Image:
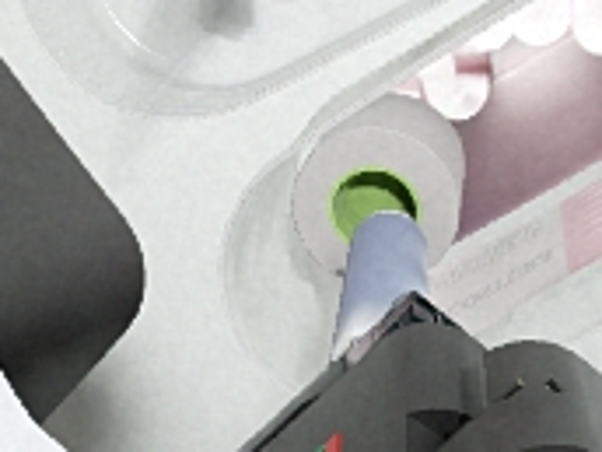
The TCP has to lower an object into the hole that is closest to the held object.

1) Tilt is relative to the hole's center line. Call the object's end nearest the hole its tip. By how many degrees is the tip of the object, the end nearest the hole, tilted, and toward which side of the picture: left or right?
3.9° to the left
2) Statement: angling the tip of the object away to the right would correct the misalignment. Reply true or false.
true
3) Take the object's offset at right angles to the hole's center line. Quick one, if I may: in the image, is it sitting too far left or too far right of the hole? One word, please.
right
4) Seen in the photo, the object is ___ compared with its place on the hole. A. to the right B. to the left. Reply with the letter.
A
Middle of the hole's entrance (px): (374, 210)
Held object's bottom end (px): (389, 238)
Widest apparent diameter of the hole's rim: 85 px
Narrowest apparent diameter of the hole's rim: 77 px
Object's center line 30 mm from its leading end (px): (383, 297)
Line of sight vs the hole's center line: 21.8°
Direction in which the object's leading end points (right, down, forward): [0.08, -0.29, 0.95]
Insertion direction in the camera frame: [0.15, -0.28, 0.95]
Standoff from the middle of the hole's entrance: 14.8 mm
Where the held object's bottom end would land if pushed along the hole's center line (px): (396, 215)
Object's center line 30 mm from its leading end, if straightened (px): (372, 296)
